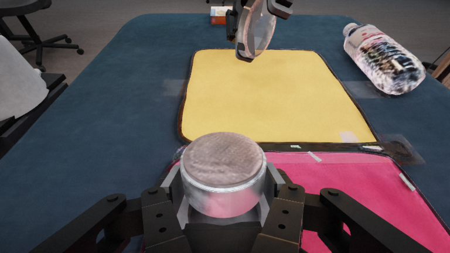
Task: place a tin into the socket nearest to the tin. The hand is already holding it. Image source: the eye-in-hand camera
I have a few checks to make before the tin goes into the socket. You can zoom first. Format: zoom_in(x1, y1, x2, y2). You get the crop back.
zoom_in(120, 83, 290, 253)
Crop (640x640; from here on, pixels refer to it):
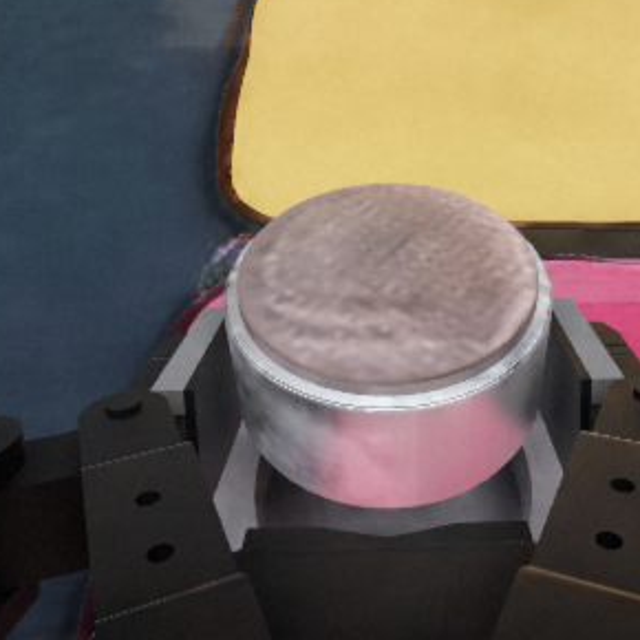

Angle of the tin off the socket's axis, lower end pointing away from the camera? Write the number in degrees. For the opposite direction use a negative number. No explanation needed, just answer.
-13

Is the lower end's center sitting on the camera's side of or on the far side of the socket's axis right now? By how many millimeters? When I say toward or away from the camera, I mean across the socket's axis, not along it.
far side, 5 mm

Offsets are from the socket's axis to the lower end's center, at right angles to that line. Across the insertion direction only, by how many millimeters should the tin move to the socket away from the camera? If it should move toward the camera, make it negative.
-5 mm
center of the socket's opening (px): [393, 478]
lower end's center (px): [389, 374]
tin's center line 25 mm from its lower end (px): [387, 277]
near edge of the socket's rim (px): [393, 637]
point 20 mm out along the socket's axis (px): [393, 440]
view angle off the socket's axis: 21°
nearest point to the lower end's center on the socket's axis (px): [393, 397]
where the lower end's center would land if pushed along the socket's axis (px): [389, 456]
